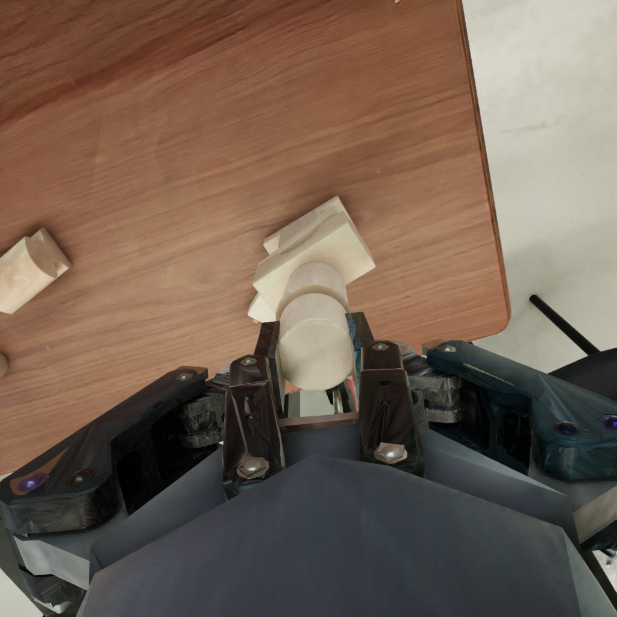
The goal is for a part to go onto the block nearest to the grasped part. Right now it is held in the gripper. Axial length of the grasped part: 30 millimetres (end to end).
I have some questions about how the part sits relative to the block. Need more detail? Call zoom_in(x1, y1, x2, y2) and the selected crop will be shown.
zoom_in(240, 230, 390, 380)
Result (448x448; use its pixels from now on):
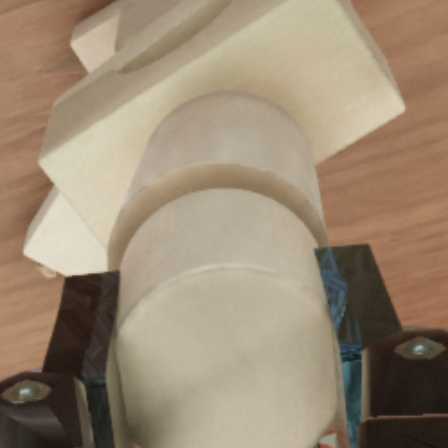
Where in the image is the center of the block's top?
[218, 265]
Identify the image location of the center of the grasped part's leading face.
[221, 284]
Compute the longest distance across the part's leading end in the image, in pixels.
208 px
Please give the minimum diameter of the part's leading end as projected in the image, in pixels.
190 px
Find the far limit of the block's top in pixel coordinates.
[223, 362]
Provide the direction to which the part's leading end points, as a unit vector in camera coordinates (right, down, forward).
[-0.02, -0.33, 0.94]
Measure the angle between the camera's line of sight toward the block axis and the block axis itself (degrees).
27°
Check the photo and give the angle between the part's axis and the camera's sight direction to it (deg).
21°
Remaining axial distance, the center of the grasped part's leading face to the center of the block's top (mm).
2.6 mm
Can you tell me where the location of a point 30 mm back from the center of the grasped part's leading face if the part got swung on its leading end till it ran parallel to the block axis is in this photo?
[227, 401]
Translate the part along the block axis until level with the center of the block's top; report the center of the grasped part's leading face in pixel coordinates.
[221, 276]
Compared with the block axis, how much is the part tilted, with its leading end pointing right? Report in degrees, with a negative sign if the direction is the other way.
0
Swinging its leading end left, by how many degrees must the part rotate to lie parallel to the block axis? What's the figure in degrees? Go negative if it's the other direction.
0
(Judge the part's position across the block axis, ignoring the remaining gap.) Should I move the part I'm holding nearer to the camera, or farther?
I should move it nearer.
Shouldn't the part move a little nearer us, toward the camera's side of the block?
Yes
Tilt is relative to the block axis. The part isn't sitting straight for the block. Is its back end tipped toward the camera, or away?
Toward
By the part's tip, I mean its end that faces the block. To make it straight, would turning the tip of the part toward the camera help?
Yes
